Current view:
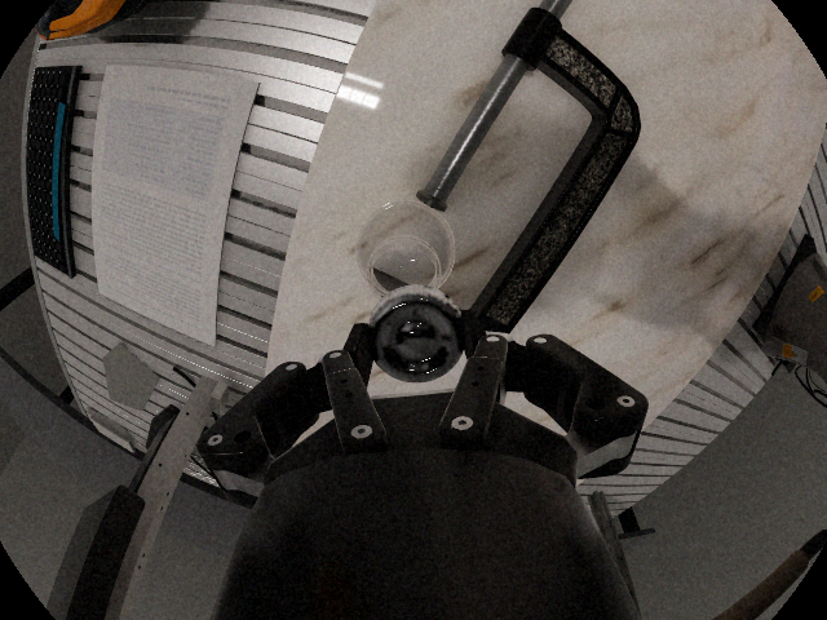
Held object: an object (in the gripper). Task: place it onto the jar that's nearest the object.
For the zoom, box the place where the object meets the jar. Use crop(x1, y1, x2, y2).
crop(330, 190, 530, 390)
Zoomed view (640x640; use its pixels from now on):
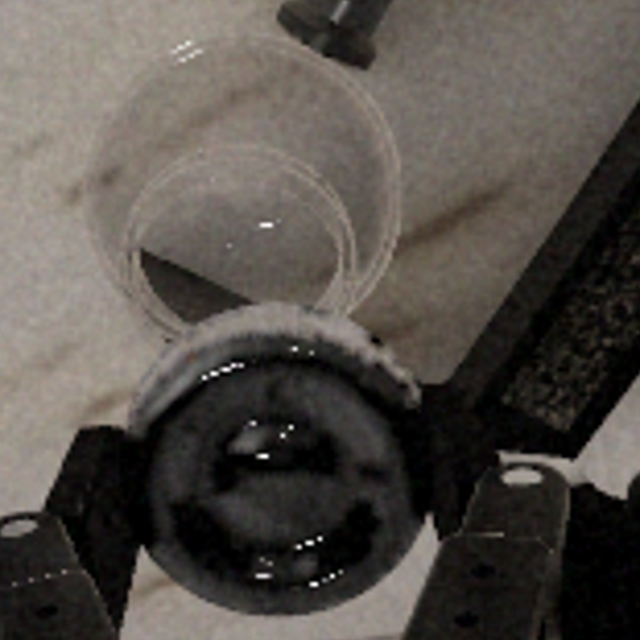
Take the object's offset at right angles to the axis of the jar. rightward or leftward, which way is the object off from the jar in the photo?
rightward
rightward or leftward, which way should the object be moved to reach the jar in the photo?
leftward
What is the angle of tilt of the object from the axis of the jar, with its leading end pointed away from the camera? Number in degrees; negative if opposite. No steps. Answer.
13
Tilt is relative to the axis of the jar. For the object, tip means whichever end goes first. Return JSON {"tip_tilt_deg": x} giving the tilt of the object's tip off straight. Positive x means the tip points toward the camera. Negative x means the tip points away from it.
{"tip_tilt_deg": -13}
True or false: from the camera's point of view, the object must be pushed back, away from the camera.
False
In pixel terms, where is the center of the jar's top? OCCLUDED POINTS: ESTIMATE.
(237, 282)
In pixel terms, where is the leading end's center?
(277, 451)
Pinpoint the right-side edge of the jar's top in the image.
(357, 285)
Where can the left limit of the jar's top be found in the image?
(117, 281)
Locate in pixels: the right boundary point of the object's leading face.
(430, 454)
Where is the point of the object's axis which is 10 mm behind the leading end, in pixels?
(277, 474)
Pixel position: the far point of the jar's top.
(236, 384)
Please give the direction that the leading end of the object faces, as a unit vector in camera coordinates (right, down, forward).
[0.01, -0.32, 0.95]
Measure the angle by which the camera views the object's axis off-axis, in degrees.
23
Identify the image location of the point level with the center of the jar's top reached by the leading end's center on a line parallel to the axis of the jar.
(275, 335)
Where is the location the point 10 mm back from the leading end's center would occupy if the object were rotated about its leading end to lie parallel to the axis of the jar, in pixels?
(278, 486)
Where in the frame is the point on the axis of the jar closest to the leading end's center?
(231, 392)
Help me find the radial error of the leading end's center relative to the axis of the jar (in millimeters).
14.2
